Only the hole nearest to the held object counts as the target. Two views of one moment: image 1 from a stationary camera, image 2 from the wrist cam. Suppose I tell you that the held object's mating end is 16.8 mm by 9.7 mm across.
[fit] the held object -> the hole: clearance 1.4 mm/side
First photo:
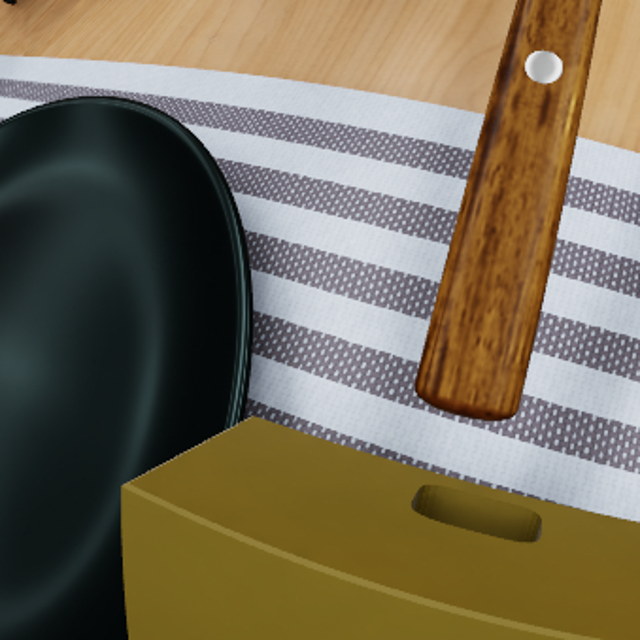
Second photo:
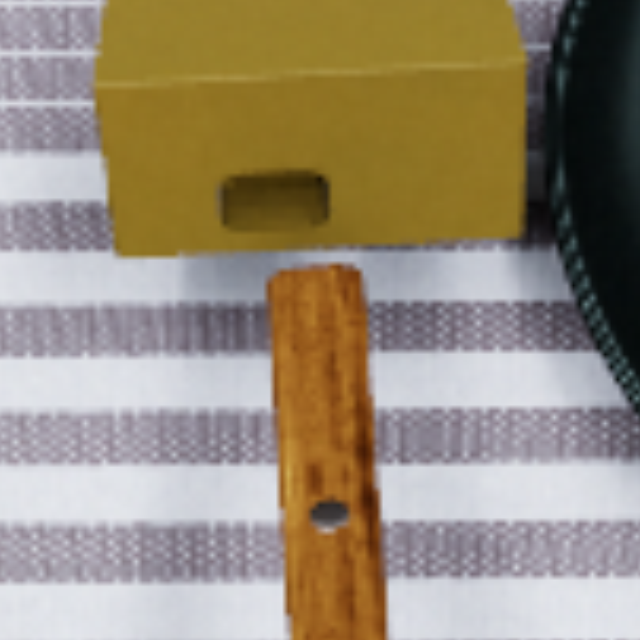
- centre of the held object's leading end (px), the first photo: (462, 415)
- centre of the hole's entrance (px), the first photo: (478, 512)
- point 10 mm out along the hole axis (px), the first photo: (493, 452)
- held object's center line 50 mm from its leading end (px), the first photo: (532, 116)
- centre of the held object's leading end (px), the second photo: (314, 278)
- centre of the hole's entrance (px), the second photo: (274, 202)
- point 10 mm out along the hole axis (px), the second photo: (274, 234)
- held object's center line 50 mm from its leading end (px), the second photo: (330, 499)
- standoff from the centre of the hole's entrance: 0.0115 m
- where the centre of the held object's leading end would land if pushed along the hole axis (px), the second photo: (312, 240)
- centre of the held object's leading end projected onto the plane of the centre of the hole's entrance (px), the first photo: (447, 480)
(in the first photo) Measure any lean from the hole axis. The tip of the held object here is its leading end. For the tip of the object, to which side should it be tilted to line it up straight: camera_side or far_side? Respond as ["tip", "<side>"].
["tip", "far_side"]
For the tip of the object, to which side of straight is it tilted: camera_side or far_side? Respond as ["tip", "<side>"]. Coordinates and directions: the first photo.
["tip", "camera_side"]
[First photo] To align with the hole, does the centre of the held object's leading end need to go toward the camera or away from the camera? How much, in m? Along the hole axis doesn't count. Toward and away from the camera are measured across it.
toward, 0.0090 m
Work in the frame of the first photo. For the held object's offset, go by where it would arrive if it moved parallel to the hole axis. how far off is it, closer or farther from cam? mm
farther, 9.0 mm
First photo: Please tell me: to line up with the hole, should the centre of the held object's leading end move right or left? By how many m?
right, 0.0059 m
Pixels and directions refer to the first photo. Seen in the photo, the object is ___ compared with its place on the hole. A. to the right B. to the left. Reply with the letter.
B
